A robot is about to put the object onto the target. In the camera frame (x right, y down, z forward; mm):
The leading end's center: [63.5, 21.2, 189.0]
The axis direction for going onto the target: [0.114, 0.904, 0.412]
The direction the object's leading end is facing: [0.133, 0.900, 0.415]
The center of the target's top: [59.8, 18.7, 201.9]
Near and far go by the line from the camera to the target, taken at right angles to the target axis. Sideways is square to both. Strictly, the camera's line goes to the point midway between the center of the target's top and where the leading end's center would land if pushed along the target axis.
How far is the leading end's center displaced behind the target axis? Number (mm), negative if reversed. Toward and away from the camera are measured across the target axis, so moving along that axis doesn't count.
-11.2

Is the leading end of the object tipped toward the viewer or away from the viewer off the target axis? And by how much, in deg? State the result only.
1° away

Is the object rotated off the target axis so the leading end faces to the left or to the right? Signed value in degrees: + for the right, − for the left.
1

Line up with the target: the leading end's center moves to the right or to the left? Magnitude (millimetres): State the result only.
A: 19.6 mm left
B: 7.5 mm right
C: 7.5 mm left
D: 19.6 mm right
C
